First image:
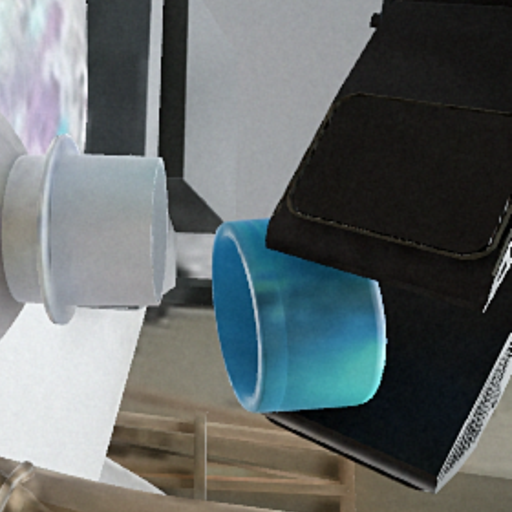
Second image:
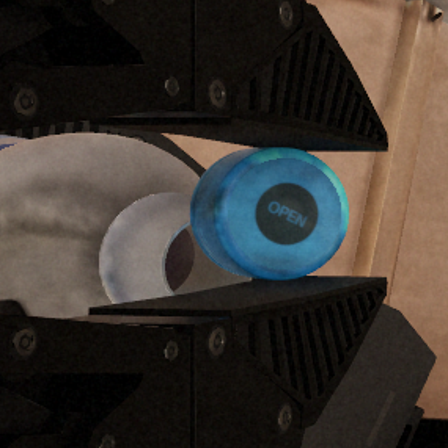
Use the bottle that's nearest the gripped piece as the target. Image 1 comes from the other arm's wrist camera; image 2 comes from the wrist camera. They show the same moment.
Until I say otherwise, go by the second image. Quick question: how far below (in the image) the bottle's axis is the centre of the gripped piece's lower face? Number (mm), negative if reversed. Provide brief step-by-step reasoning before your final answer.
Leading end at [259, 212], bottle at [209, 263]
Gap along the axis ≈ 11.6 mm
Pushed straight on, it lands at [229, 210]
Its miss has a component of 54.6 px up in the image
Scale that way ≈ 4.11 px/mm
Offset = 54.6 / 4.11 = 13.3 mm
So: -13.3
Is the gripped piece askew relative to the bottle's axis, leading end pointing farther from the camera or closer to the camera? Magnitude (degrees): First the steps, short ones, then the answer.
If it were straight, the gripped piece would be seen about 35° from end-on
It's seen about 20° from end-on
Its tail end leans 35 - 20 = 15° closer to the camera, so its leading end points farther from the camera
So: Farther, 15°
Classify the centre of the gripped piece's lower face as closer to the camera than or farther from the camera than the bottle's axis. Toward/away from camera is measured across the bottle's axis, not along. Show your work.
The second image: leading end at [259, 212], bottle at [209, 263]
The first image: leading end at [233, 315], bottle at [160, 231]
Let g be the gap along the axis, d the offset away from the second image's camera, and s the offset downward in the second image
s ≈ -13.3 mm
In the second image it looks 8.7 mm out along the axis: 0.55 g + 0.84 d + 0.04 s = 8.7
In the first image it looks 11.8 mm out along the axis: 0.99 g - 0.09 d - 0.05 s = 11.8
Solving: g = 11.6 mm, d = 3.4 mm
So: Farther
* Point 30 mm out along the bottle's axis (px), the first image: [368, 236]
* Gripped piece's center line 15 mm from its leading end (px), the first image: [332, 308]
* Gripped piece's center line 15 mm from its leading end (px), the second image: [284, 213]
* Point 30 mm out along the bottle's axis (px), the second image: [290, 273]
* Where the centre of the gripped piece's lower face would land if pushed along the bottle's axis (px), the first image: [160, 310]
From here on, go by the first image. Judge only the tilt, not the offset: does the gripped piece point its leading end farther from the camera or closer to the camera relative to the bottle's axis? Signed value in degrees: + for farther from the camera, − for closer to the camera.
-14
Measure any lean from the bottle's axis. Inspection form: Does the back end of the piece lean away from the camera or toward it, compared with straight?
The back end leans 14° away from the camera.
